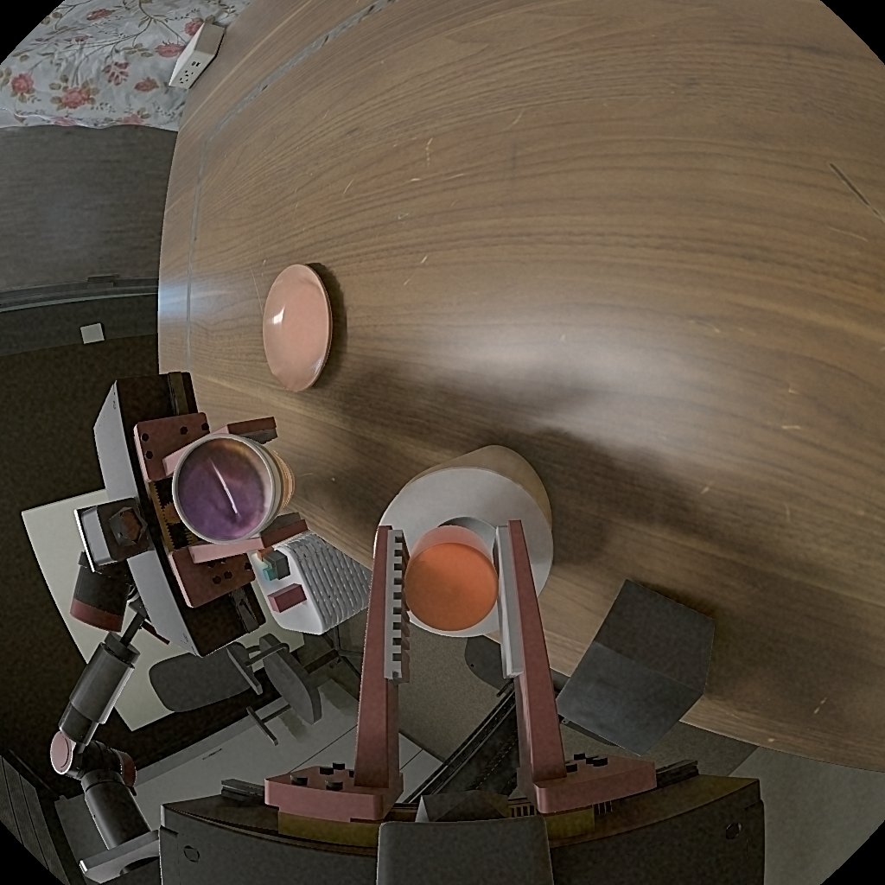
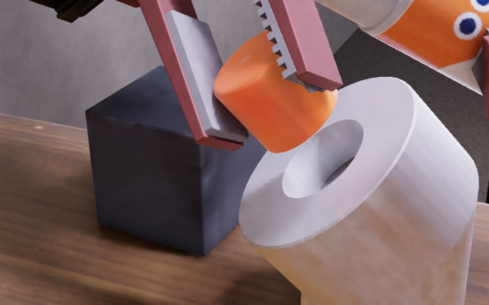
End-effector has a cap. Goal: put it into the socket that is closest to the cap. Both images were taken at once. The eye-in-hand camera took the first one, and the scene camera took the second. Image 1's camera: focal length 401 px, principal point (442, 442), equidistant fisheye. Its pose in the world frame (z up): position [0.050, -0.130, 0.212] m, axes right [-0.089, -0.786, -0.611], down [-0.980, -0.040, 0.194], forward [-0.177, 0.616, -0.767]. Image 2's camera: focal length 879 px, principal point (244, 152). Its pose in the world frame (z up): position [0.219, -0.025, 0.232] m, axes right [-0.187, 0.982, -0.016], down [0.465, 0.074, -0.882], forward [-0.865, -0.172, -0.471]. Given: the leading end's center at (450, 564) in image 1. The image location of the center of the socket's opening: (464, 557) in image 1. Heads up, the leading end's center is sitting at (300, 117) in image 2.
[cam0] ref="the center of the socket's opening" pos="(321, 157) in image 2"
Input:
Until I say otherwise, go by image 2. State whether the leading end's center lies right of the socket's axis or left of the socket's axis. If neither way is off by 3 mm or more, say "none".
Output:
Right

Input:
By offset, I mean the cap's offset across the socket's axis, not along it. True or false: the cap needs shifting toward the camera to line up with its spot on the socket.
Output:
False

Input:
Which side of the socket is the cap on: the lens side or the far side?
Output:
the lens side

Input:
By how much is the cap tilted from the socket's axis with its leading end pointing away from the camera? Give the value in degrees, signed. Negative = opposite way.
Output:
+1.5

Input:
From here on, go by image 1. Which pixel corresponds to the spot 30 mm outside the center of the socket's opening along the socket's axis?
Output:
(470, 585)

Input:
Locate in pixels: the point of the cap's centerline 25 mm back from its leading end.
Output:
(451, 590)

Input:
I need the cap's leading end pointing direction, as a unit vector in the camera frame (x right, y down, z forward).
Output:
[0.01, 0.01, 1.00]

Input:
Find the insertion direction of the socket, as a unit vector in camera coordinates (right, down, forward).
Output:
[0.00, -0.01, 1.00]

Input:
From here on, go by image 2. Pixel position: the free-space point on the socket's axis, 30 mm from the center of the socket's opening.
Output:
(259, 92)

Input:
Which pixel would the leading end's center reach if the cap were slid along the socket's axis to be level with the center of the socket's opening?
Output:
(336, 155)

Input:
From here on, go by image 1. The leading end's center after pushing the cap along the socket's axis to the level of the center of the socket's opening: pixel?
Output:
(449, 550)
